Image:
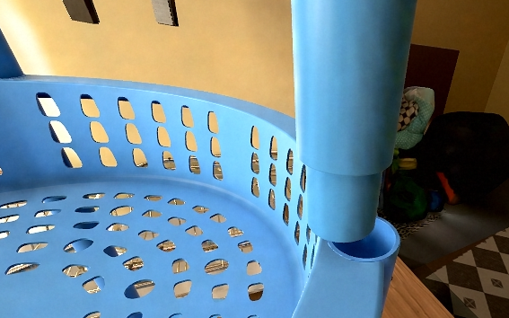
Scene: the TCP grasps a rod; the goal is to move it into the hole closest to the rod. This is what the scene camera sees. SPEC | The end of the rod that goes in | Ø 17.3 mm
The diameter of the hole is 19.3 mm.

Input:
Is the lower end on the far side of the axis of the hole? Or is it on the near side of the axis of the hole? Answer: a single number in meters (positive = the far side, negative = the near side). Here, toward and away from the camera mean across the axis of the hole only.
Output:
-0.0074
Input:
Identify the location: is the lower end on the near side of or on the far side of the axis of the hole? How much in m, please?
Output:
0.0074 m to the near side
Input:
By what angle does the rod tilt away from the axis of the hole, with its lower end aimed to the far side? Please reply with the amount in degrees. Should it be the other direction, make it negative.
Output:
-3
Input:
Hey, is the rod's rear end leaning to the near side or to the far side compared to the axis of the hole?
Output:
Far side
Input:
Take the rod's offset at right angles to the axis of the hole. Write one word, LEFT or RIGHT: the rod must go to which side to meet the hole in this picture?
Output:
RIGHT
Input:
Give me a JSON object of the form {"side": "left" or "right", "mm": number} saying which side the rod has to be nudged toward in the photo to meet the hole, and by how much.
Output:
{"side": "right", "mm": 6.3}
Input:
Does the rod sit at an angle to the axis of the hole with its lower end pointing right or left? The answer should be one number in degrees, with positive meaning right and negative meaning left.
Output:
1
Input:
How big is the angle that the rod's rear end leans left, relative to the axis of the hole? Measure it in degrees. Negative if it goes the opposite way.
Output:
1
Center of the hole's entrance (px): [363, 234]
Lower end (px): [341, 222]
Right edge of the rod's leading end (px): [374, 225]
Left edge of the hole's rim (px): [330, 231]
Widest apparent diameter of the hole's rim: 65 px
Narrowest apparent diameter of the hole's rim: 42 px
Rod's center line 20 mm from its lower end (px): [346, 148]
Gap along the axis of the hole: 0.0094 m
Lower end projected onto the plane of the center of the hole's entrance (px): [339, 249]
